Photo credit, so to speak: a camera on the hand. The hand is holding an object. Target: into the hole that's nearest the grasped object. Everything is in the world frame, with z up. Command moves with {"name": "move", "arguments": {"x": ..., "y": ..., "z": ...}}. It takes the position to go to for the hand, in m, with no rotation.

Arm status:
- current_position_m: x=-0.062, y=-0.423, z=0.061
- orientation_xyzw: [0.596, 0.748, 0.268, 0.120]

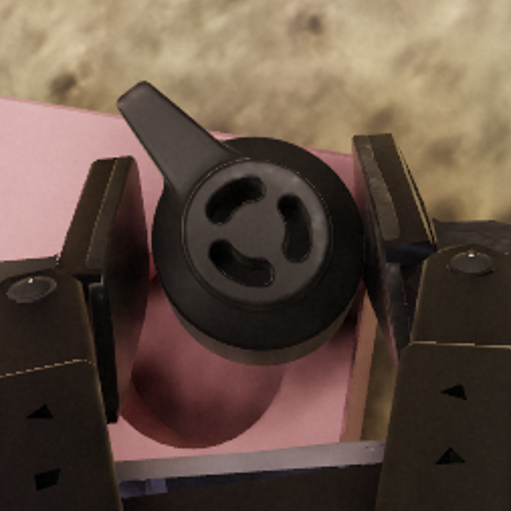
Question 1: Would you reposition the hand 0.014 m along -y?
{"name": "move", "arguments": {"x": -0.062, "y": -0.437, "z": 0.061}}
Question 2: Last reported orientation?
[0.596, 0.748, 0.268, 0.120]
